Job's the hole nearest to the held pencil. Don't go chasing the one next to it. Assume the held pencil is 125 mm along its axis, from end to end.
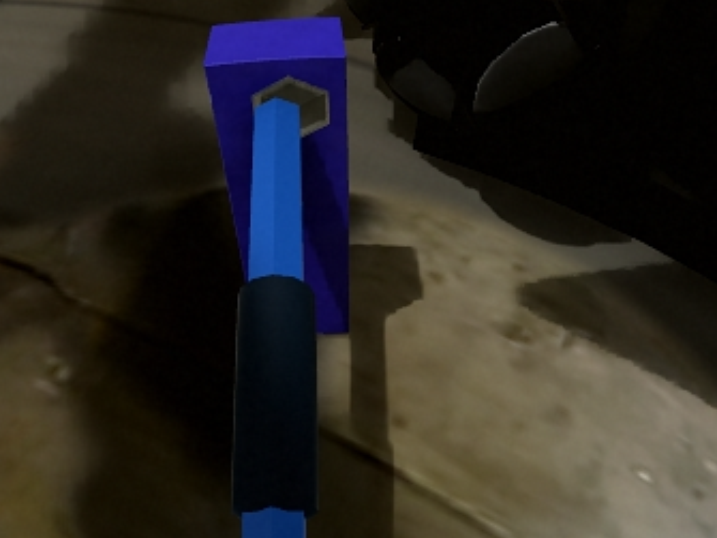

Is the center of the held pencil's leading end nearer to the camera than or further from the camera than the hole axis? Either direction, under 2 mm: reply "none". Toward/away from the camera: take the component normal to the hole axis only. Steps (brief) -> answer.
Leading end at (277, 115), hole at (291, 109)
Gap along the axis ≈ 1.4 mm
Pushed straight in, it lands at (277, 111)
Its miss has a component of 2.6 px further from the camera
Scale that way ≈ 4.16 px/mm
Offset = 2.6 / 4.16 = 0.6 mm
Answer: none
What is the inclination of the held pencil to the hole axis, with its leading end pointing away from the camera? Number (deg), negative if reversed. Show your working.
If it were straight, the held pencil would be seen about 31° from end-on
It's seen about 39° from end-on
Its tail end leans 39 - 31 = 8° further from the camera, so its leading end points nearer to the camera
Answer: -8
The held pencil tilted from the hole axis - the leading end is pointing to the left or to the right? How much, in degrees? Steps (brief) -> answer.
Leading end at (277, 115)
50 mm back along its center line: (276, 323)
If it were straight, that would be at (273, 292)
The difference has a component of 2.7 px to the right
At about 6.88 px/mm, that's 2.7 / 6.88 = 0.4 mm
Its tail end leans asin(0.4 / 50) = 0° that way
Answer: 0 degrees
